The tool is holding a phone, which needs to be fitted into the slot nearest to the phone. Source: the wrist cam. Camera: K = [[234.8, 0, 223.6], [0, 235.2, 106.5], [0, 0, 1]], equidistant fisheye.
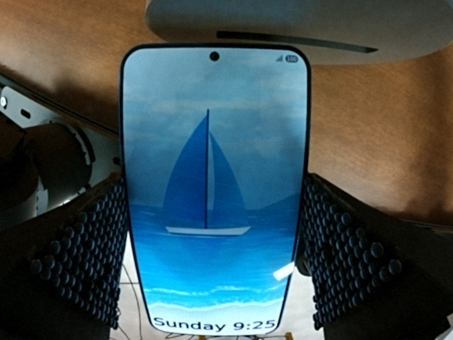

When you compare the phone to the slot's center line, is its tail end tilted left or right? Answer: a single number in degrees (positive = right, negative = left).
1

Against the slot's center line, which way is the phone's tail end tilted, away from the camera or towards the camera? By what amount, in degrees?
Towards, 1°

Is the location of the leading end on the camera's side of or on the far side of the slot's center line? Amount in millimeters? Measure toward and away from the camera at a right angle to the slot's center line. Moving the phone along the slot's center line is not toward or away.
Camera's side, 18.7 mm

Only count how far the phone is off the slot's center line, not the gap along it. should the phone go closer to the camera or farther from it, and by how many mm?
farther from the camera, 18.7 mm

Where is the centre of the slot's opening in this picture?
[303, 41]

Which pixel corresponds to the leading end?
[217, 43]

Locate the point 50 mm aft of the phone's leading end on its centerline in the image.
[214, 170]

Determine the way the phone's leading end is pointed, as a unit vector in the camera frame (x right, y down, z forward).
[0.03, -1.00, -0.03]

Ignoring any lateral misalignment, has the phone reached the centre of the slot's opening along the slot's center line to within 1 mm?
No

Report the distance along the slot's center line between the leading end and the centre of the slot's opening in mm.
6.8 mm

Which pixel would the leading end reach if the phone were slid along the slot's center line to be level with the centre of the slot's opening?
[218, 26]
